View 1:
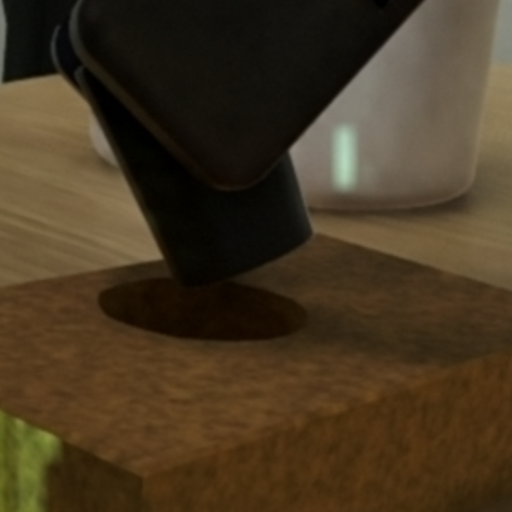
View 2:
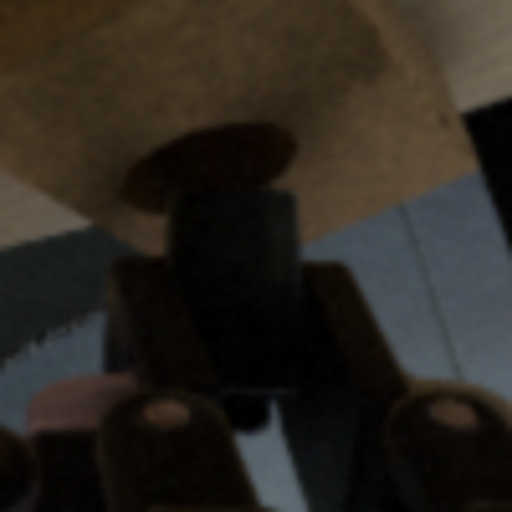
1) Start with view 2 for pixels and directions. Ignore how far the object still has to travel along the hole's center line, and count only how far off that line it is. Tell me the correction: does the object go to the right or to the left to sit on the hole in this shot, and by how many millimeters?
To the left, 1.9 millimeters

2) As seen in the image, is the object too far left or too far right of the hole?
Too far right

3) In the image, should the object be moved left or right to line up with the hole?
Left

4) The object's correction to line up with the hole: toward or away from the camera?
Away

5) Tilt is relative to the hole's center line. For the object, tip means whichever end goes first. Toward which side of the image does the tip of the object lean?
Right

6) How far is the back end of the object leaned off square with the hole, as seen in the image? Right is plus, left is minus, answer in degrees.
-18°

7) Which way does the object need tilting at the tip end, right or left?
Left

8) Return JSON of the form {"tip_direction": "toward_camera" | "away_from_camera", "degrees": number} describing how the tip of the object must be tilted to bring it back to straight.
{"tip_direction": "away_from_camera", "degrees": 20}

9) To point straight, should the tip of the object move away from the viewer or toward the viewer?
away
